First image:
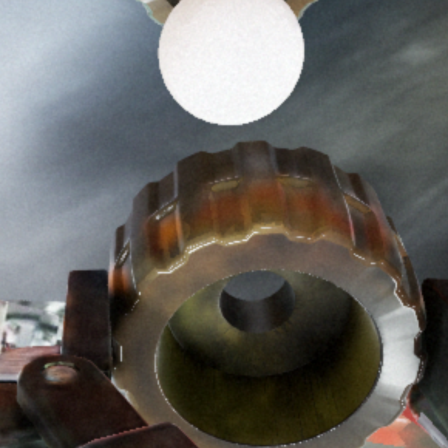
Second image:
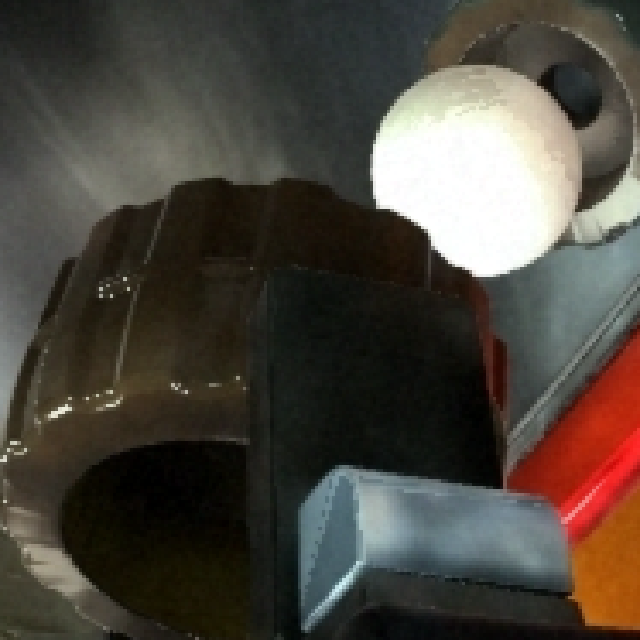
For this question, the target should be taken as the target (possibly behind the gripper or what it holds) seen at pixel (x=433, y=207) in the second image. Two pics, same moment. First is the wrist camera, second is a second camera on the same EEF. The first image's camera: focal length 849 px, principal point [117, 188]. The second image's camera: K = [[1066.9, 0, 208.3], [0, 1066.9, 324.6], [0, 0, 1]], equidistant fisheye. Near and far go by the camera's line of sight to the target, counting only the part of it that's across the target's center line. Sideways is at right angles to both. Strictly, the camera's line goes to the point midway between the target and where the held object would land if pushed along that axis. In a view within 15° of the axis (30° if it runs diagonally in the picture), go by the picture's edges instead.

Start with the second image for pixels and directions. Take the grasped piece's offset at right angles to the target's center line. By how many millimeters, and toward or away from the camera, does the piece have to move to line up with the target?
4 mm toward the camera.
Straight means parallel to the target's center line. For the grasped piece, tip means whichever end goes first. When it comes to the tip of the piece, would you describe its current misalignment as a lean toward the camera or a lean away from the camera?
Away
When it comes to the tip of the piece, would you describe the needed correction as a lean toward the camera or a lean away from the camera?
Toward
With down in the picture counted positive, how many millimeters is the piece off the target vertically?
2 mm
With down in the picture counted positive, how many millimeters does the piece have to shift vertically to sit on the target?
-2 mm
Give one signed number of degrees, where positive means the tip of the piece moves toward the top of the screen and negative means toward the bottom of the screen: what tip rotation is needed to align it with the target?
-27
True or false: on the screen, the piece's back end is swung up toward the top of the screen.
False
